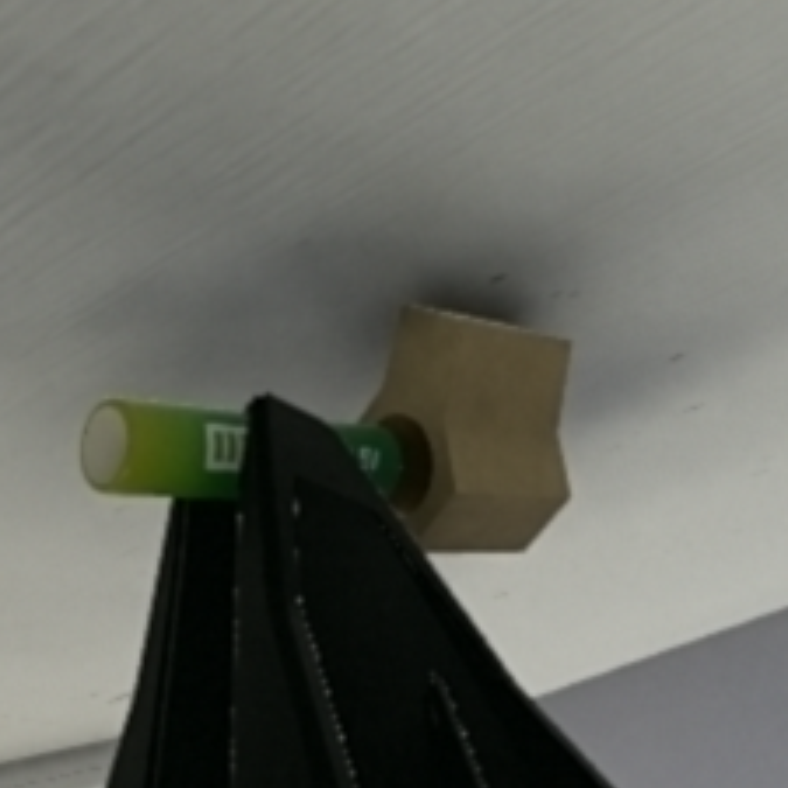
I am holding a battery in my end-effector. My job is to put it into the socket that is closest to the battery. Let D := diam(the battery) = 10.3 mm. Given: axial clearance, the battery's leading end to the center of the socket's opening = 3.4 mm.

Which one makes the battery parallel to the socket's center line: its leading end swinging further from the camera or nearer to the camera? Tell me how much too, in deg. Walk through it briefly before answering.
Leading end at [380, 463]
30 mm back along its center line: [209, 452]
If it were straight, that would be at [195, 452]
The difference has a component of 13.5 px nearer to the camera
At about 4.81 px/mm, that's 13.5 / 4.81 = 2.8 mm
Its tail end leans asin(2.8 / 30) = 5° that way, so its leading end points further from the camera
=> Nearer, 5°

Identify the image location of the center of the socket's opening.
[395, 465]

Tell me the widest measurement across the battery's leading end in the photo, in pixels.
74 px

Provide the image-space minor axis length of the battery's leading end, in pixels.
54 px

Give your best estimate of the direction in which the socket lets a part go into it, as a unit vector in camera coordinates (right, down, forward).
[0.75, 0.19, 0.64]

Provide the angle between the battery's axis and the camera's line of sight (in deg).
41°

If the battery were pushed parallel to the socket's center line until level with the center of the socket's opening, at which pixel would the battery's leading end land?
[397, 465]
